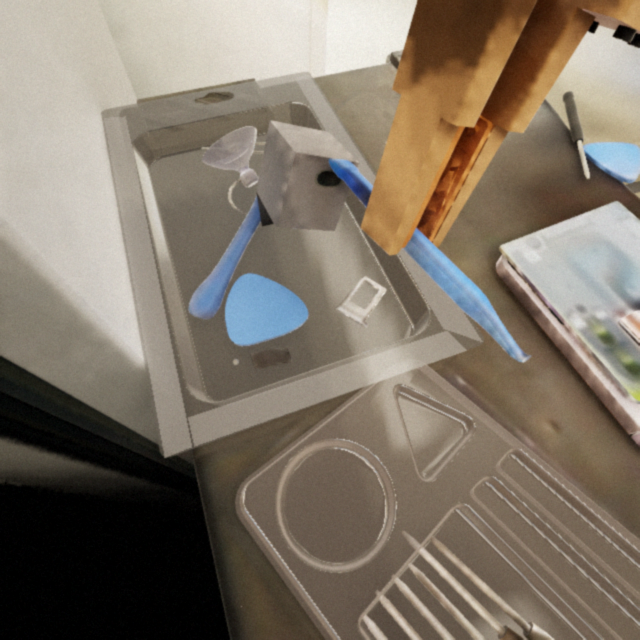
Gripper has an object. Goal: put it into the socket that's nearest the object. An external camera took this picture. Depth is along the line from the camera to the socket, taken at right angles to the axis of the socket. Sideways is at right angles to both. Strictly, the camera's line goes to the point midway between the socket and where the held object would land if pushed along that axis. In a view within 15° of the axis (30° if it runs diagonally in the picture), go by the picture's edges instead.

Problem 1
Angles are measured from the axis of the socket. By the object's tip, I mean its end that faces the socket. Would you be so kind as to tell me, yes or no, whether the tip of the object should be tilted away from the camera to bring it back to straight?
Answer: Yes
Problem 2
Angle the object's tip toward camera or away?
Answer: away
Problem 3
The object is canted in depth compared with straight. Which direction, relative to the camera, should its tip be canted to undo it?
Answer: Away from the camera
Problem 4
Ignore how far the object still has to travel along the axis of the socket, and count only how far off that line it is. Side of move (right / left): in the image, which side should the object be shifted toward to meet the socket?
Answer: Left
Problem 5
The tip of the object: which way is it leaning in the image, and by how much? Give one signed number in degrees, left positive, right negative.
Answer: 2°
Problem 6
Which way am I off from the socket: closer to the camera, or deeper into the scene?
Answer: Closer to the camera.
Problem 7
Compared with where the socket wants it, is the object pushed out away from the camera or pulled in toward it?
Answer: Pulled in
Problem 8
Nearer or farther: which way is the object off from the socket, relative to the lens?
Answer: Nearer
